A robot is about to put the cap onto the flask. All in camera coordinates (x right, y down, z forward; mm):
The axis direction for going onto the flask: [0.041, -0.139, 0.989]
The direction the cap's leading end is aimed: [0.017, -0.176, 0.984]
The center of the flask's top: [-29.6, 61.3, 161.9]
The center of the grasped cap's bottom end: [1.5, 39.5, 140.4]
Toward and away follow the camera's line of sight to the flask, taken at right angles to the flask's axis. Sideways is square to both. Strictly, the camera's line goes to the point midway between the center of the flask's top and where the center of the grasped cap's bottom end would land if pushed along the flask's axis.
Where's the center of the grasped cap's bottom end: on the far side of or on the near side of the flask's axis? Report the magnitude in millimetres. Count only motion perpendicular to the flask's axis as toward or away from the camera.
32.2 mm to the near side

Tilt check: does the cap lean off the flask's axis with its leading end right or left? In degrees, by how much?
2° left

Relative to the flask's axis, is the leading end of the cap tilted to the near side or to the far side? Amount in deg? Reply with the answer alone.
2° to the near side

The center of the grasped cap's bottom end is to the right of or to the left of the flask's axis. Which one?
Right
